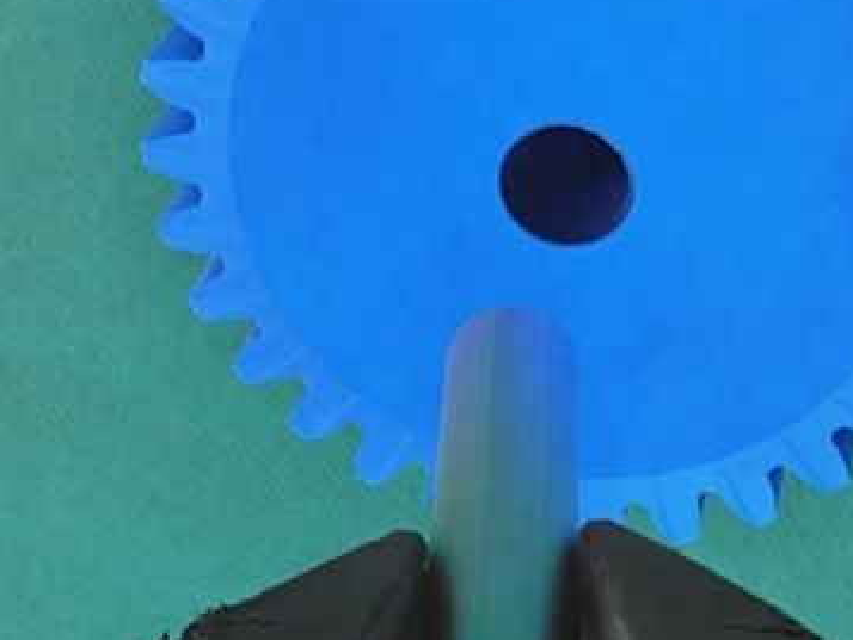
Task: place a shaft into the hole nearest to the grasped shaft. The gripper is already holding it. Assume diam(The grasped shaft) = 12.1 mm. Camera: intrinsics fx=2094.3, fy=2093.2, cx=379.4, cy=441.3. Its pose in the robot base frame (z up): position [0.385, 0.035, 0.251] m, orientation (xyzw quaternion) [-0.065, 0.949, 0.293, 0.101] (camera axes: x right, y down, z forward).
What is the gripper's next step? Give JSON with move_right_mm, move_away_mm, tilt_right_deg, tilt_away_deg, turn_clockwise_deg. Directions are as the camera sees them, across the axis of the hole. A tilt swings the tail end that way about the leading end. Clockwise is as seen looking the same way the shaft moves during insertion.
{"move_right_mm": -0.8, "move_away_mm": 3.5, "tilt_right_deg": -9, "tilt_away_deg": 2, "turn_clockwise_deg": 0}
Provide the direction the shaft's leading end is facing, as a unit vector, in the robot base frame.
[0.15, 0.01, -0.99]
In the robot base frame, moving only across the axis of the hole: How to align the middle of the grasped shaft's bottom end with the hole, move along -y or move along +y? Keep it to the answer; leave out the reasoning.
+y
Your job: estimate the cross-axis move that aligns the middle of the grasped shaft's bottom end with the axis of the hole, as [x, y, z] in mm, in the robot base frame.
[1.4, 3.3, 0.0]
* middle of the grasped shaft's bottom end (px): [512, 360]
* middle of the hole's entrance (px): [566, 186]
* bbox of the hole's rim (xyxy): [503, 127, 630, 243]
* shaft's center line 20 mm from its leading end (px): [506, 486]
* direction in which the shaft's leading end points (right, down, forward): [0.08, -0.56, 0.82]
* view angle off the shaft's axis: 32 degrees
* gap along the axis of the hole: 42 mm
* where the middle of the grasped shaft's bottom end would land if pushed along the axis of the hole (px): [582, 161]
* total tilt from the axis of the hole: 9 degrees
